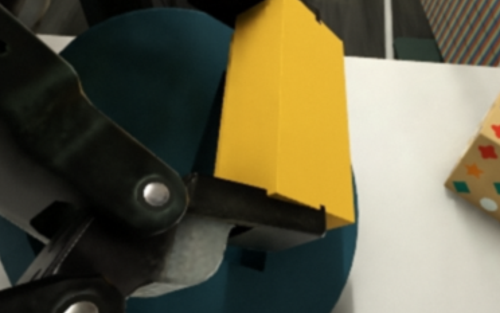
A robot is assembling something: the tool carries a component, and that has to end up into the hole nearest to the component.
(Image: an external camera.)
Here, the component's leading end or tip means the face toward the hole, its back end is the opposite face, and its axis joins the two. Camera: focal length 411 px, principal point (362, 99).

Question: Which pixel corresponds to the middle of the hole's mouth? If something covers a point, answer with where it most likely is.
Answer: (241, 163)
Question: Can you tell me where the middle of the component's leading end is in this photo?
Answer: (254, 124)
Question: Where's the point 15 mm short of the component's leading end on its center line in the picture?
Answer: (293, 108)
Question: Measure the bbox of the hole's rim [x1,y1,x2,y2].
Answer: [167, 70, 290, 272]
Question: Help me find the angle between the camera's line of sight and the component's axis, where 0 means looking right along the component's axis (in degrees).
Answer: 52°
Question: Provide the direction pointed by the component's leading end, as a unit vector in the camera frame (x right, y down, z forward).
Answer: [-0.86, 0.33, 0.40]
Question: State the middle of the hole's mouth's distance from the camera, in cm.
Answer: 15.0 cm
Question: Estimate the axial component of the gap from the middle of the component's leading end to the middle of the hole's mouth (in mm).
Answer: 20.4 mm
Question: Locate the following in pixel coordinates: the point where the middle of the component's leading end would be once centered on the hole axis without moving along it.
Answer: (280, 141)
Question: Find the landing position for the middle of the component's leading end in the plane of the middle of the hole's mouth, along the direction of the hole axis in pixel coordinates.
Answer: (216, 148)
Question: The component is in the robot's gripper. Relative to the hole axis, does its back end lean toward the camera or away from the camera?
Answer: Away
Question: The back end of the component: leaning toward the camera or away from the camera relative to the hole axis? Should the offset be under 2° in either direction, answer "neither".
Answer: Away
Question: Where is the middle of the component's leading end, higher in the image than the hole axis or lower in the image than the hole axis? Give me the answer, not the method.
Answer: Higher
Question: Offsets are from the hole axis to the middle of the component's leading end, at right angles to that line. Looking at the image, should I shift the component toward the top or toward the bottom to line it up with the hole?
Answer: Shift it toward the bottom of the image.
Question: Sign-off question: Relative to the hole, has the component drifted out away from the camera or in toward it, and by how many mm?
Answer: In toward the camera, 5.7 mm
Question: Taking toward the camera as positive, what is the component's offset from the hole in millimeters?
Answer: 5.7 mm
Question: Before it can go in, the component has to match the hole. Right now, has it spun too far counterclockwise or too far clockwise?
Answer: counterclockwise
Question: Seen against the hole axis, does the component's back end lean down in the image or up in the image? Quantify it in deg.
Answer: Down, 7°
